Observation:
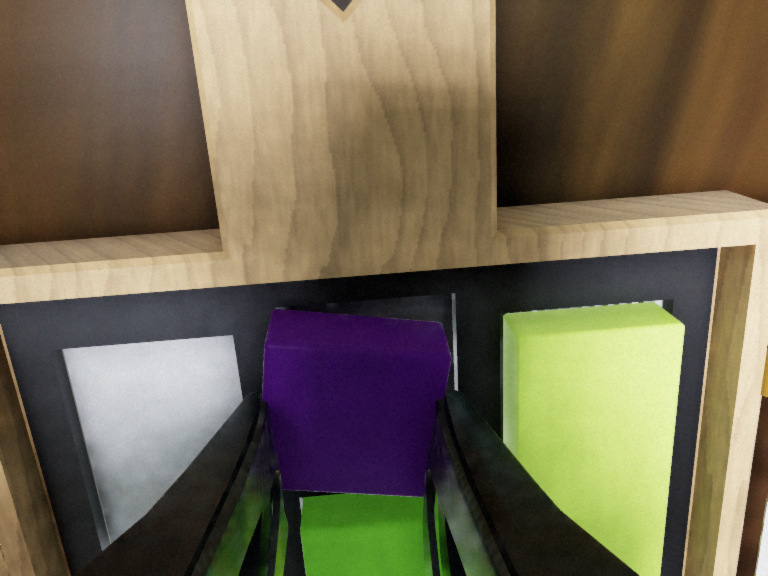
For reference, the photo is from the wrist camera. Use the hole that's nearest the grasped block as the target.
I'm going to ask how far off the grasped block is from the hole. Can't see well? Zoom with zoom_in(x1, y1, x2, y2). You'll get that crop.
zoom_in(160, 120, 580, 540)
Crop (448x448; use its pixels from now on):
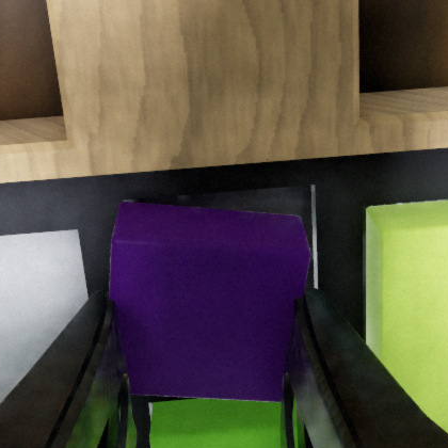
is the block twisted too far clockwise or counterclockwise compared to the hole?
clockwise
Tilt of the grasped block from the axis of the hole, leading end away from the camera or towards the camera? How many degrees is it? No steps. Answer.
Towards, 6 degrees
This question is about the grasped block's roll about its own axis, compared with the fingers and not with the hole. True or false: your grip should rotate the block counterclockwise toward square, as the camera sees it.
True
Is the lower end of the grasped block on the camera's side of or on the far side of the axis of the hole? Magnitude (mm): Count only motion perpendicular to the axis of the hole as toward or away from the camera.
Camera's side, 0.6 mm
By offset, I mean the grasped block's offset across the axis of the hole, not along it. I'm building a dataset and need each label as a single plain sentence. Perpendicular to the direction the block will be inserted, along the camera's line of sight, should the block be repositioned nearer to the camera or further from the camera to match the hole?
It should be repositioned further from the camera.
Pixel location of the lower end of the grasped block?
[203, 283]
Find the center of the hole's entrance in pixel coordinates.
[225, 278]
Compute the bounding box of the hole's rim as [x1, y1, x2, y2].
[121, 183, 320, 366]
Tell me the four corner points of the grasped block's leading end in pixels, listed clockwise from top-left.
[119, 199], [301, 213], [276, 356], [112, 346]
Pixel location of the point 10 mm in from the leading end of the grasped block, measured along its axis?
[203, 322]
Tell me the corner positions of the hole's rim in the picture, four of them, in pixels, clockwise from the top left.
[121, 199], [315, 183], [320, 350], [143, 366]
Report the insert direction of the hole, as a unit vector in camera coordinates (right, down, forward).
[-0.06, -0.32, 0.94]
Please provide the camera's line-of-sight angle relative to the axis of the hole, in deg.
27 degrees
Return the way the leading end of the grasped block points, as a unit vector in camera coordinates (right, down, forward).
[-0.05, -0.43, 0.90]
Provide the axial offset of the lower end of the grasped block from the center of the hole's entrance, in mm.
2.2 mm
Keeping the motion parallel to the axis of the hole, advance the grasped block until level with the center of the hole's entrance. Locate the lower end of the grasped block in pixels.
[203, 276]
